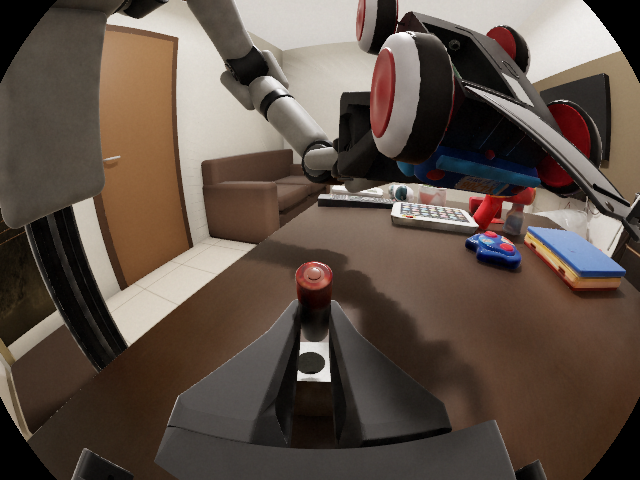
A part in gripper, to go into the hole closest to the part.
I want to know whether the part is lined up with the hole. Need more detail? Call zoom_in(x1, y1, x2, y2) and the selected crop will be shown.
zoom_in(210, 220, 380, 390)
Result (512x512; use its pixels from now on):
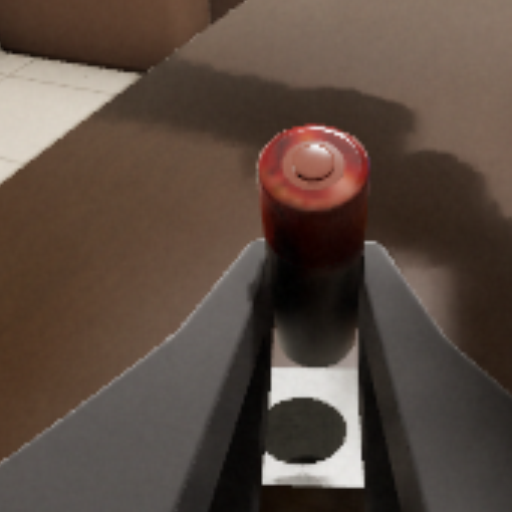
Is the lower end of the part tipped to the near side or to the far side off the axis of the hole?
far side
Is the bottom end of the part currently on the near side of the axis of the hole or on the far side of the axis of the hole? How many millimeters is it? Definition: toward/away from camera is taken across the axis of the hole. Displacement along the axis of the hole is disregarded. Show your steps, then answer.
Lower end at [316, 333], hole at [301, 429]
Gap along the axis ≈ 27.2 mm
Pushed straight in, it lands at [319, 427]
Its miss has a component of 1.3 px to the far side
Scale that way ≈ 3.78 px/mm
Offset = 1.3 / 3.78 = 0.3 mm
Final answer: far side, 0.3 mm
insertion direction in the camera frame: [0.01, 0.92, 0.39]
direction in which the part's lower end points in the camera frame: [-0.01, 0.72, 0.69]
